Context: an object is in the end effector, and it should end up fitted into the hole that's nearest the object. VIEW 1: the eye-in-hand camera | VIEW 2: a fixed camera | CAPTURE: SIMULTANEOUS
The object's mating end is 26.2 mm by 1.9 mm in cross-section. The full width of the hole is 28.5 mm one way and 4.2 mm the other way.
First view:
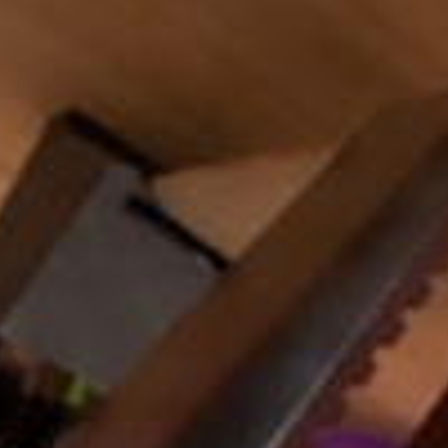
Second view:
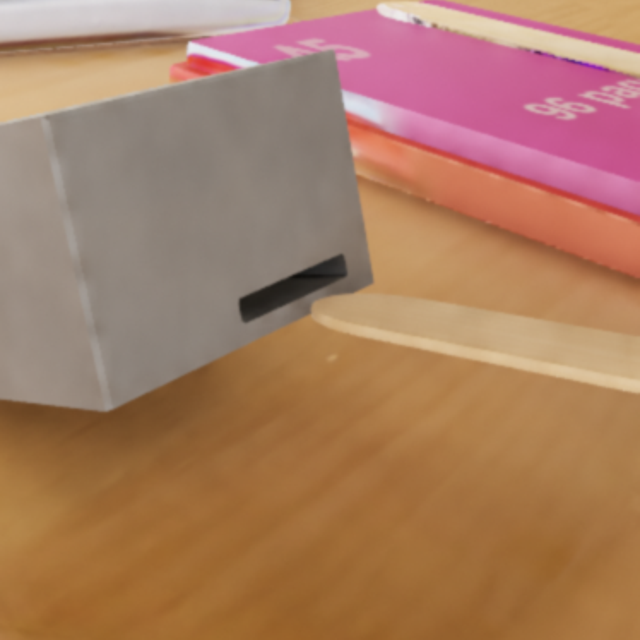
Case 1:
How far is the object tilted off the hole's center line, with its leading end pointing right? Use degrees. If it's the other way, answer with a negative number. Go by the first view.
-1
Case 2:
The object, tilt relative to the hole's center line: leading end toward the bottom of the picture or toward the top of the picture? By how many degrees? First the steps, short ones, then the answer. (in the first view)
Leading end at (184, 221)
30 mm back along its center line: (240, 220)
If it were straight, that would be at (239, 262)
The difference has a component of 40.4 px toward the top of the picture
At about 5.31 px/mm, that's 40.4 / 5.31 = 7.6 mm
Its rear end leans asin(7.6 / 30) = 15° that way, so its leading end points toward the bottom of the picture
Final answer: 15 deg down
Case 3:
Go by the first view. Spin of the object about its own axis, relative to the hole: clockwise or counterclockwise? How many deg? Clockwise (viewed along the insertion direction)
9 deg clockwise
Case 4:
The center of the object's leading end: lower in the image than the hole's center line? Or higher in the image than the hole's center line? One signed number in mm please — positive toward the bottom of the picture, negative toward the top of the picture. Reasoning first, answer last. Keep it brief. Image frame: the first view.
Leading end at (184, 221), hole at (177, 234)
Gap along the axis ≈ 3.0 mm
Pushed straight in, it lands at (179, 217)
Its miss has a component of 16.7 px toward the top of the picture
Scale that way ≈ 4.51 px/mm
Offset = 16.7 / 4.51 = 3.7 mm
Final answer: -3.7
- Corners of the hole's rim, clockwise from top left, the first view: (130, 192), (232, 258), (222, 274), (119, 209)
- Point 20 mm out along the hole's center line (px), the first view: (211, 262)
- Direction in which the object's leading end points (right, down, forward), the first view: [-0.42, 0.09, 0.90]
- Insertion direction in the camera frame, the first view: [-0.41, -0.16, 0.90]
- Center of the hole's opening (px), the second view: (295, 286)
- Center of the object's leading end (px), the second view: (320, 302)
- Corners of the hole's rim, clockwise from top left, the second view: (237, 298), (344, 252), (348, 276), (242, 324)
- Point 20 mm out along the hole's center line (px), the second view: (401, 285)
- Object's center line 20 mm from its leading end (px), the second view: (439, 325)
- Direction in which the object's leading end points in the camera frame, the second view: [-0.78, -0.17, 0.61]
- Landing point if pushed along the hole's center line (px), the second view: (306, 302)
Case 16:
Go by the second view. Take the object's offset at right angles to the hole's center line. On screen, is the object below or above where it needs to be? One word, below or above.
below
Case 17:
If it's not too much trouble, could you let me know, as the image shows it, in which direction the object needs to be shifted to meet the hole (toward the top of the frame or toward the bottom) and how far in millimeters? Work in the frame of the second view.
Toward the top of the frame, 2.6 mm
